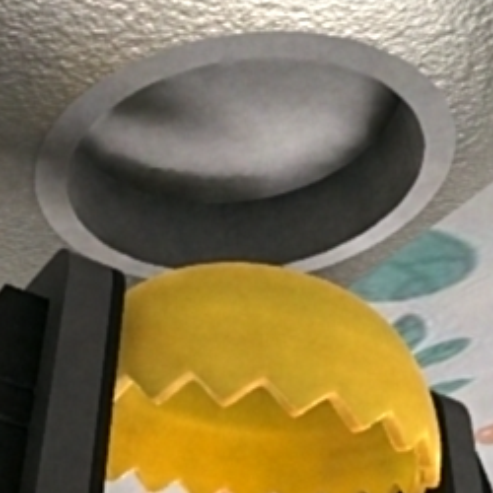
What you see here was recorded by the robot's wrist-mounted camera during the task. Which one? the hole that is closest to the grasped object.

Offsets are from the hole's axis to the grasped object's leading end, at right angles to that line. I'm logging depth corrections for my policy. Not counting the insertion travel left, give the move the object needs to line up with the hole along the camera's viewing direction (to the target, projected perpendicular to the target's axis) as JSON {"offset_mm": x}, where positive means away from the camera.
{"offset_mm": -5.3}

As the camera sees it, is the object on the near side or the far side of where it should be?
the far side

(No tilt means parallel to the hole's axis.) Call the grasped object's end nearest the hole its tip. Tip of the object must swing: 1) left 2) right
1

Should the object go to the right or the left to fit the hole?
It should go to the right.

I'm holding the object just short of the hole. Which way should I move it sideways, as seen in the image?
Right.
